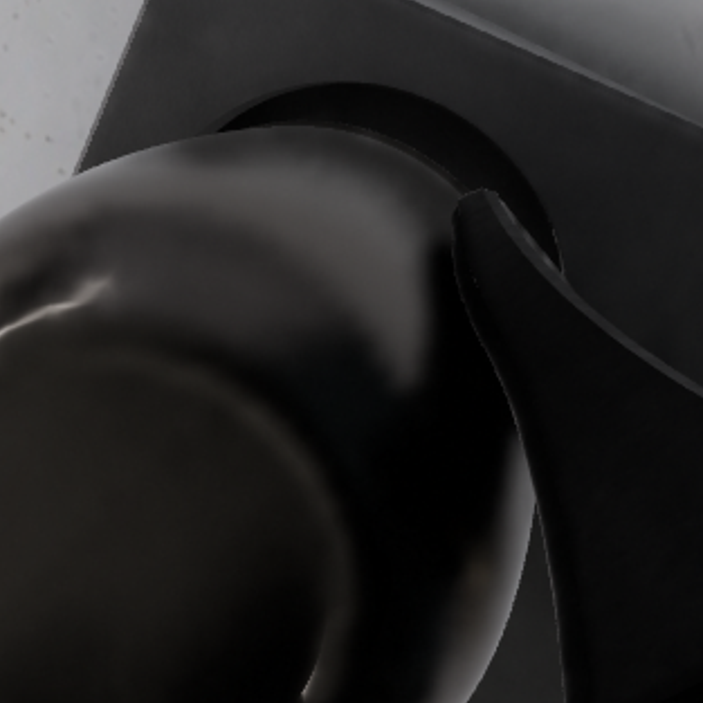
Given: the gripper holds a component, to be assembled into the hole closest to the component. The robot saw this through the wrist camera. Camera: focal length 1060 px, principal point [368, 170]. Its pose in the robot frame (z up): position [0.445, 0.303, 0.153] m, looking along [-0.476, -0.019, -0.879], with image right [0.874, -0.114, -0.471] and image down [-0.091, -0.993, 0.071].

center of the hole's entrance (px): [339, 306]
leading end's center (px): [312, 338]
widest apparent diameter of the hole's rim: 450 px
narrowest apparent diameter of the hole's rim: 436 px
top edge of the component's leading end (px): [307, 119]
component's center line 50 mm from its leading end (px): [206, 472]
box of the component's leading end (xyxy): [107, 119, 535, 543]
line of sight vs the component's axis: 23°
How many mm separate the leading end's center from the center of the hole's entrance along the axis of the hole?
Unclear when looking along the axis: roughly 2 to 21 mm. A side view would help.
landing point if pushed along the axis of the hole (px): [319, 330]
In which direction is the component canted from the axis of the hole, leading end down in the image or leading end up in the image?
up
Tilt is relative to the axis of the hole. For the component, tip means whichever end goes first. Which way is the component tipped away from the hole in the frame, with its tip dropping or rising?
rising
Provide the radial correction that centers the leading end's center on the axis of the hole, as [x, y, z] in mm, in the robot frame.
[3.7, 3.6, -1.3]
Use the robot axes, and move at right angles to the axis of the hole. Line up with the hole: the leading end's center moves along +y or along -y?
+y
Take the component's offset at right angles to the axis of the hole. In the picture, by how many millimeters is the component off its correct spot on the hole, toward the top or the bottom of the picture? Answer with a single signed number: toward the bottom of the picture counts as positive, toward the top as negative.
+4.0 mm
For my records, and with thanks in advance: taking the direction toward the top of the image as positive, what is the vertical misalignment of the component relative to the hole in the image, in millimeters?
-4.0 mm
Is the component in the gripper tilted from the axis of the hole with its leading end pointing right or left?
right
